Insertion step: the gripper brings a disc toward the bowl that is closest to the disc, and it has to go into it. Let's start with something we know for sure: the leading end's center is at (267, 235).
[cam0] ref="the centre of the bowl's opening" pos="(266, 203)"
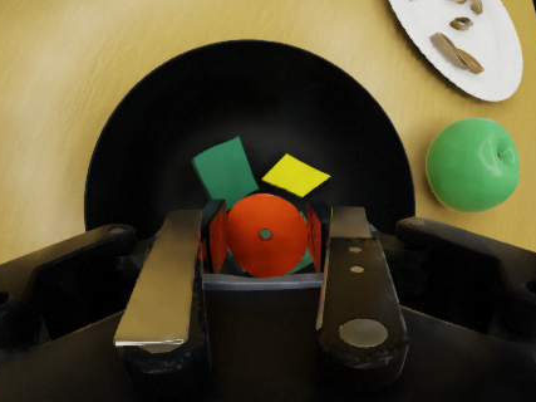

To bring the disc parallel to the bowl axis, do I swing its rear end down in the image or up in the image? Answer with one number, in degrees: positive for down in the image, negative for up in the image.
-15
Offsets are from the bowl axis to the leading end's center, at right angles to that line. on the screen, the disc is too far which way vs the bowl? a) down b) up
a
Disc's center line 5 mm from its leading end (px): (267, 238)
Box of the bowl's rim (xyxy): [88, 41, 411, 372]
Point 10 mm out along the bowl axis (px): (271, 202)
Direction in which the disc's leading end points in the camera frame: [-0.03, -0.08, 1.00]
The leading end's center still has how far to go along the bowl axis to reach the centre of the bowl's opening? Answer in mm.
Hard to tell from nearly end-on: roughly 1 to 17 mm. A look from the side would help.
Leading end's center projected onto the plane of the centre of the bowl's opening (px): (263, 234)
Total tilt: 20°
